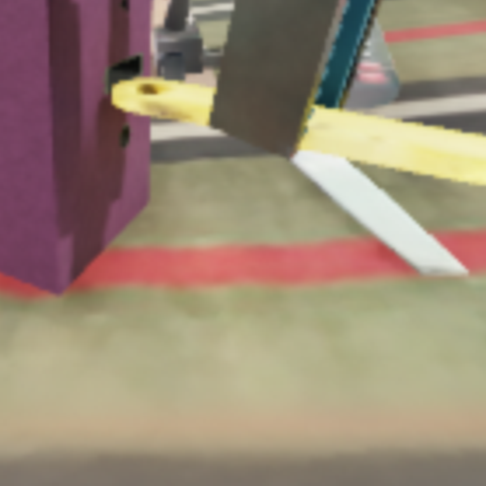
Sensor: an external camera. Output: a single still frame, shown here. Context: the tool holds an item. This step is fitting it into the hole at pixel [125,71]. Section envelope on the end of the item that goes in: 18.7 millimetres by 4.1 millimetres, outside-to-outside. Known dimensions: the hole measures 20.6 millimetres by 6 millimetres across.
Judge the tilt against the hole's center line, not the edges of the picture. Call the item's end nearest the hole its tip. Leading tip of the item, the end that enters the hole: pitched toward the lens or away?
Away
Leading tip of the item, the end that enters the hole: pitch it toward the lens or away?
Toward the lens
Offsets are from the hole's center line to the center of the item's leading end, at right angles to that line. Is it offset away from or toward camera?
Toward
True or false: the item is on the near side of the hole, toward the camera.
True
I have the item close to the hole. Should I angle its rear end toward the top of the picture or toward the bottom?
Top
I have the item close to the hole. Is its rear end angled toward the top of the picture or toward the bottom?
Bottom
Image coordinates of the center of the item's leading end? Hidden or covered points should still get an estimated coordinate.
(118, 89)
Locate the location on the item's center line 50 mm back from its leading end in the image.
(324, 129)
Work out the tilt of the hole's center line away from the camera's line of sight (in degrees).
65°
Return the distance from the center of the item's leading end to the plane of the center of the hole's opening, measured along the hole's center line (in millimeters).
1 mm
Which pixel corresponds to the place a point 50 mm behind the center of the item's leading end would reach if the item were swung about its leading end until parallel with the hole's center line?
(331, 119)
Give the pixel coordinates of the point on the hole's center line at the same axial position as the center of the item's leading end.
(130, 72)
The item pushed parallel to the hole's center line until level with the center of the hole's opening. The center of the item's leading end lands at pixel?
(113, 88)
